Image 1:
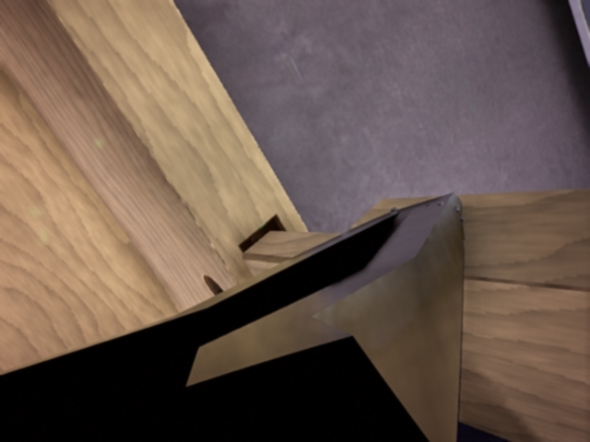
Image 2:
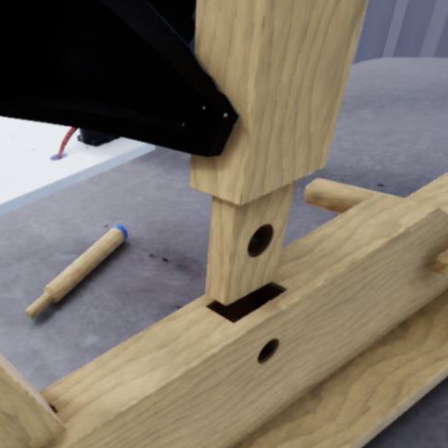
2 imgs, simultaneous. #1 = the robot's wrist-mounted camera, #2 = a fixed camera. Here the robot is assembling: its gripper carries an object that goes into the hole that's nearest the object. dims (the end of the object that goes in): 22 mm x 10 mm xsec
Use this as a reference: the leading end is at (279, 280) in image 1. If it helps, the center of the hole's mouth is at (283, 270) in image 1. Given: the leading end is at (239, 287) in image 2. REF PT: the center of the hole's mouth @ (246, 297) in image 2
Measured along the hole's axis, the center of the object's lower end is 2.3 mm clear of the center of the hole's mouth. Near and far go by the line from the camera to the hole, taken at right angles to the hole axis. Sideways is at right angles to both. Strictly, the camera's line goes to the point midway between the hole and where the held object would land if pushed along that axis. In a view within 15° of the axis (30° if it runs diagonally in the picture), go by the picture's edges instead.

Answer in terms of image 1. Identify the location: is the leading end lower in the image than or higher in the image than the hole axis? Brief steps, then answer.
Leading end at (279, 280), hole at (283, 270)
Gap along the axis ≈ 2.3 mm
Pushed straight in, it lands at (274, 279)
Its miss has a component of 10.6 px down in the image
Scale that way ≈ 4.35 px/mm
Offset = 10.6 / 4.35 = 2.4 mm
Answer: lower

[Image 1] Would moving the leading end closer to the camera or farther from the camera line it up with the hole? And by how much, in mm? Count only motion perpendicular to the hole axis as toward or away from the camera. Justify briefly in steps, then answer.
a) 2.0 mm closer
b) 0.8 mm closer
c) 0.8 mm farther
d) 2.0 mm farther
Image 1: leading end at (279, 280), hole at (283, 270)
Image 2: leading end at (239, 287), hole at (246, 297)
Let g be the gap along the axis, d the offset away from image 1's camera, and s the offset downward in image 1
s ≈ 2.4 mm
In image 1 it looks -0.4 mm out along the axis: 0.55 g + 0.84 d - 0.01 s = -0.4
In image 2 it looks 3.1 mm out along the axis: 0.79 g - 0.61 d - 0.01 s = 3.1
Solving: g = 2.4 mm, d = -2.0 mm
Answer: d

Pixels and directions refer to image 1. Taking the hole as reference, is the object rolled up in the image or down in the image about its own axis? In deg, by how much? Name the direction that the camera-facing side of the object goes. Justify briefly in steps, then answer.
Across its leading end, its midline runs from (263, 294) to (294, 267)
Matched to the hole, that would run from (264, 295) to (294, 266)
So it's rolled about 1° up in the image
Answer: up, 1°

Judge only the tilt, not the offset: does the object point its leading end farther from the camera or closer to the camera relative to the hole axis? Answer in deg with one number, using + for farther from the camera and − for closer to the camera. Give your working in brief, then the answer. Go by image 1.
Leading end at (279, 280)
50 mm back along its center line: (449, 309)
If it were straight, that would be at (452, 323)
The difference has a component of 4.9 px closer to the camera
At about 4.38 px/mm, that's 4.9 / 4.38 = 1.1 mm
Its rear end leans asin(1.1 / 50) = 1° that way, so its leading end points farther from the camera
Answer: 1

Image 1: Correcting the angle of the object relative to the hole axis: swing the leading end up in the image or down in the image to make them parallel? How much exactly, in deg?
up, 2°
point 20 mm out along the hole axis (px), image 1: (336, 282)
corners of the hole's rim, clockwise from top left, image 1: (240, 246), (276, 216), (322, 293), (290, 324)
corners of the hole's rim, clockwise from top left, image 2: (207, 306), (257, 275), (286, 289), (234, 322)
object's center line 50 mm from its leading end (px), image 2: (264, 120)
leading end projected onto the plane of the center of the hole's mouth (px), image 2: (238, 293)
